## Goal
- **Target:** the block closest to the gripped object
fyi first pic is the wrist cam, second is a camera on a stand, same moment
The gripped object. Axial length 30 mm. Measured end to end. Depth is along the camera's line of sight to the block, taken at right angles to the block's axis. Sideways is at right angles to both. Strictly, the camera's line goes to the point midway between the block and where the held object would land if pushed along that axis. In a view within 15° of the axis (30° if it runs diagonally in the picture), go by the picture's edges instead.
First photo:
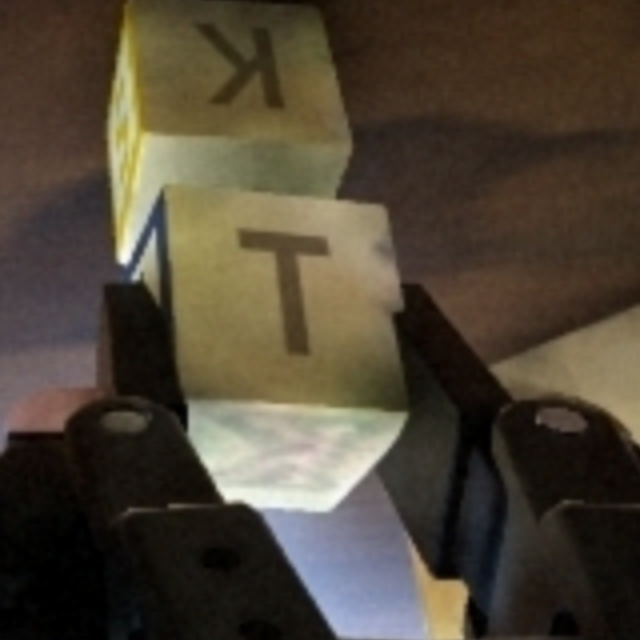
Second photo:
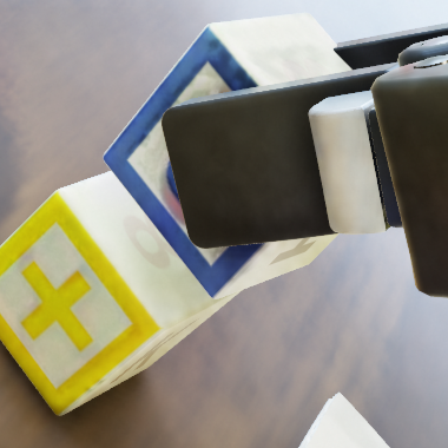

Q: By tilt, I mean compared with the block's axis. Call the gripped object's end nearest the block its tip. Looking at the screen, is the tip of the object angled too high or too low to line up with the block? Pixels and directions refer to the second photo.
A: Too low
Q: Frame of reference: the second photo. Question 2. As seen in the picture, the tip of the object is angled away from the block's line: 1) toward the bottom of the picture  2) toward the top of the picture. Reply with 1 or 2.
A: 1
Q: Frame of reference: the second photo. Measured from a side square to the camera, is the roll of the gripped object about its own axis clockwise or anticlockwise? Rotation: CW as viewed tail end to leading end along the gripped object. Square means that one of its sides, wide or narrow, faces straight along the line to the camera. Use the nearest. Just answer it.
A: Clockwise
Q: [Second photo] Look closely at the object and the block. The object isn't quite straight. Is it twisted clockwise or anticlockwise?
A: clockwise
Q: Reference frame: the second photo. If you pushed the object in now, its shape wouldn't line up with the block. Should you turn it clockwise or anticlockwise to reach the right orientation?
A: Turn it anticlockwise.
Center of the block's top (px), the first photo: [229, 210]
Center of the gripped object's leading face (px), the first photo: [240, 255]
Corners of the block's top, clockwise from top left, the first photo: [142, 132], [357, 143], [306, 278], [115, 270]
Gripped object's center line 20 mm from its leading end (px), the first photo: [254, 385]
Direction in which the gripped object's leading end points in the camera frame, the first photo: [-0.01, -0.84, 0.54]
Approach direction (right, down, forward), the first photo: [-0.01, -0.78, 0.62]
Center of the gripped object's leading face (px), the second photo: [206, 214]
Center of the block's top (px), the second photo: [158, 237]
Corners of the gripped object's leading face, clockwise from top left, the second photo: [96, 156], [202, 135], [310, 267], [211, 303]
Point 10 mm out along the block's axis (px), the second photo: [195, 203]
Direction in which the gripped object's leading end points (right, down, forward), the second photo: [-0.56, 0.61, 0.56]
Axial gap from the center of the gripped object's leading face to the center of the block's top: 0.0104 m
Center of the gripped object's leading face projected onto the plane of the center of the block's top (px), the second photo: [167, 249]
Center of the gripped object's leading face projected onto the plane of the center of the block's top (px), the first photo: [232, 198]
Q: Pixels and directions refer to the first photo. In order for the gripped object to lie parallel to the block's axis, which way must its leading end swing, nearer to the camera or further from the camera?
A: Further
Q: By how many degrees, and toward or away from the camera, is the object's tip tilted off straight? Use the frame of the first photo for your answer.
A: 5.4 degrees, toward the camera.
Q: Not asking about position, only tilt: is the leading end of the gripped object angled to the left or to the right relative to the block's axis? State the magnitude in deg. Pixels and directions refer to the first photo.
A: 1.1° right
